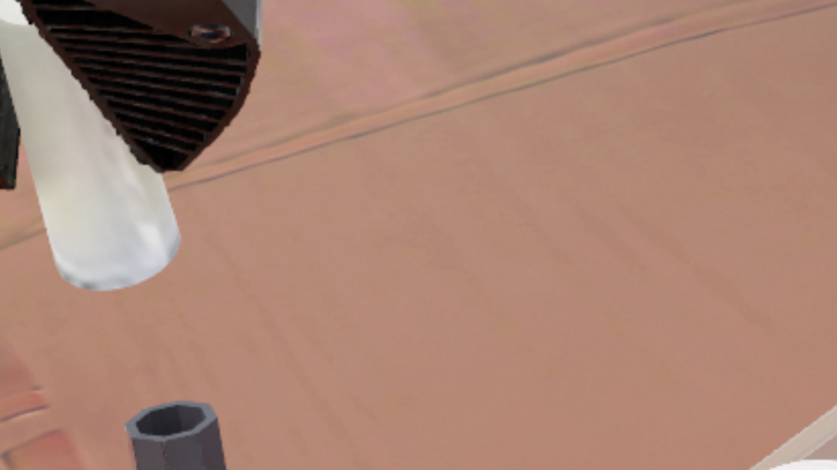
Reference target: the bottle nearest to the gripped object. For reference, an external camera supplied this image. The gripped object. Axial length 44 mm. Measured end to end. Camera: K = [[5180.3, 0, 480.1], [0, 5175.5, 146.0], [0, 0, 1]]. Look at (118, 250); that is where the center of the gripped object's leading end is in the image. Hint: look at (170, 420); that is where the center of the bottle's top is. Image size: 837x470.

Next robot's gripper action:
Tilt the gripped object's tail end 5° to the right and 14° away from the viewer, pivoting on its leading end. Shift the gripped object 3.0 mm to the right and 3.5 mm toward the viewer. Then slide it straight on.
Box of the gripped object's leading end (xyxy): [56, 210, 180, 290]
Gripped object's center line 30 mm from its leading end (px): (66, 75)
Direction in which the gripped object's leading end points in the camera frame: [0.19, 0.79, 0.58]
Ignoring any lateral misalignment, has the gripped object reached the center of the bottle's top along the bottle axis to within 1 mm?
No
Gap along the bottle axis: 24.9 mm
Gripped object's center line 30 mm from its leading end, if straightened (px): (82, 47)
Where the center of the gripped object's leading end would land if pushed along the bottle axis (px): (147, 414)
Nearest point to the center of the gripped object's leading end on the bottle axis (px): (141, 255)
